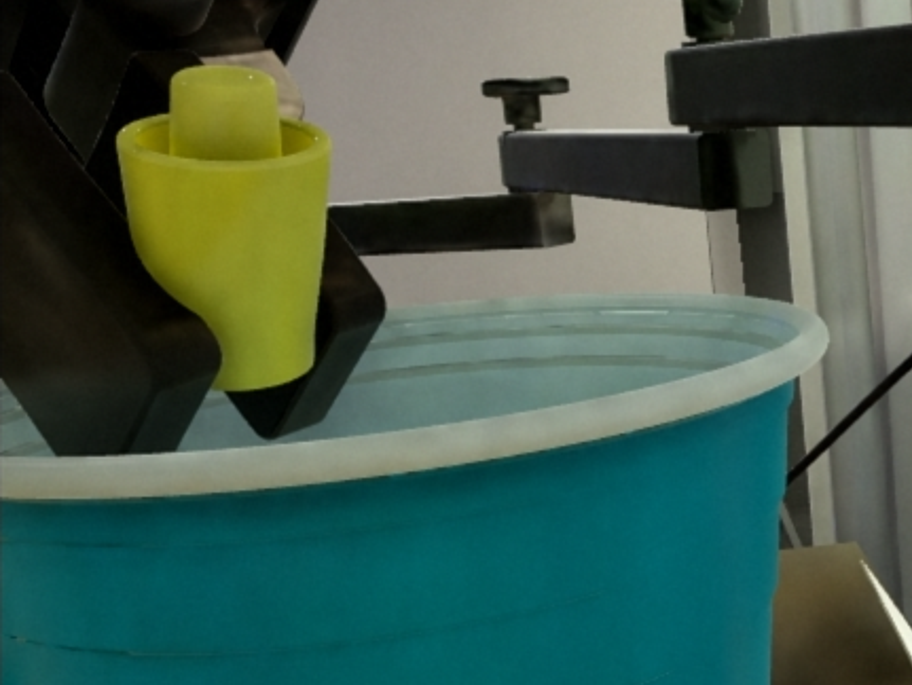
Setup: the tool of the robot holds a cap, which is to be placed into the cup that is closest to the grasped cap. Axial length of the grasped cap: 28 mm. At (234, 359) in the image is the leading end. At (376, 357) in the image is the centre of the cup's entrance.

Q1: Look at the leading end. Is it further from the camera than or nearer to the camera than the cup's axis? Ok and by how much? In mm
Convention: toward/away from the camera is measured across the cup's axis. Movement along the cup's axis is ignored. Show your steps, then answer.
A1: Leading end at (234, 359), cup at (376, 357)
Gap along the axis ≈ 3.3 mm
Pushed straight in, it lands at (239, 392)
Its miss has a component of 18.4 px nearer to the camera
Scale that way ≈ 1.39 px/mm
Offset = 18.4 / 1.39 = 13.2 mm
=> 13.2 mm nearer
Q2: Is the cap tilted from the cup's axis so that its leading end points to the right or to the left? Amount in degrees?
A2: 6° left
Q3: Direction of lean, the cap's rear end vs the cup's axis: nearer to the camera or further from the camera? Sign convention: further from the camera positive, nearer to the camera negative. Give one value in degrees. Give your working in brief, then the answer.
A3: If it were straight, the cap would be seen about 83° from end-on
It's seen about 67° from end-on
Its rear end leans 83 - 67 = 16° nearer to the camera, so its leading end points further from the camera
=> -16
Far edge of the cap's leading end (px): (235, 331)
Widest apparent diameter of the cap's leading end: 161 px
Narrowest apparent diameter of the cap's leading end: 60 px
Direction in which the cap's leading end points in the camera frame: [-0.10, 0.91, 0.40]
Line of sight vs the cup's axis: 82°
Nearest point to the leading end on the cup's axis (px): (372, 327)
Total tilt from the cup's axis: 16°
